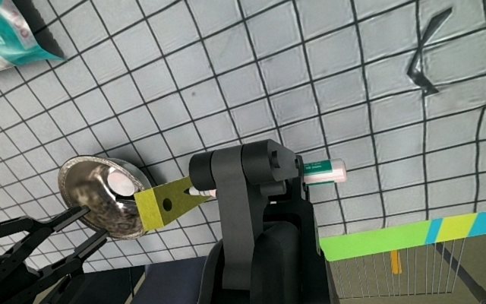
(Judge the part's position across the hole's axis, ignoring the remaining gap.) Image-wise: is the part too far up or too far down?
Too far up

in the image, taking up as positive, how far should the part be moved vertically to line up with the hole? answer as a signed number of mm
-7 mm

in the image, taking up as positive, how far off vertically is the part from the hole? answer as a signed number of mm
+7 mm

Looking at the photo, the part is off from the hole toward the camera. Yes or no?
Yes

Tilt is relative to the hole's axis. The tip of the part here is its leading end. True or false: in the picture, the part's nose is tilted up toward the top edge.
True
